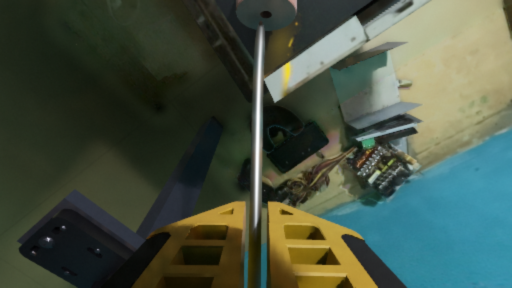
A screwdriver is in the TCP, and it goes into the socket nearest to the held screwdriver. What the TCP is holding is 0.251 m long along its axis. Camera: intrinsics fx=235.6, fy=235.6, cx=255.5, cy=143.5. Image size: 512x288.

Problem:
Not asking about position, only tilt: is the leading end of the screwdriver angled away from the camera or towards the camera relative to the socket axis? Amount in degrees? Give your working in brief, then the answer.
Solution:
If it were straight, the screwdriver would be seen about 59° from end-on
It's seen about 46° from end-on
Its back end leans 59 - 46 = 13° towards the camera, so its leading end points away from the camera
=> 13° away
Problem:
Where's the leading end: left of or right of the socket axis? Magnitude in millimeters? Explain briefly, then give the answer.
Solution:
Leading end at (260, 21), socket at (265, 14)
Gap along the axis ≈ 2.8 mm
Pushed straight in, it lands at (261, 16)
Its miss has a component of 4.8 px left
Scale that way ≈ 2.0 px/mm
Offset = 4.8 / 2.0 = 2.4 mm
=> 2.4 mm left
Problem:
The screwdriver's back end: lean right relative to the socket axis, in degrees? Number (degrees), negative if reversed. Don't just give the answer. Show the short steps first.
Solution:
Leading end at (260, 21)
50 mm back along its center line: (258, 113)
If it were straight, that would be at (256, 120)
The difference has a component of 1.7 px right
At about 2.15 px/mm, that's 1.7 / 2.15 = 0.8 mm
Its back end leans asin(0.8 / 50) = 1° that way, so its leading end points left
=> 1
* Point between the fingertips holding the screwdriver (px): (256, 209)
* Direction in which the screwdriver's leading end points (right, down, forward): [0.03, -0.96, 0.28]
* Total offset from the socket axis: 2.8 mm
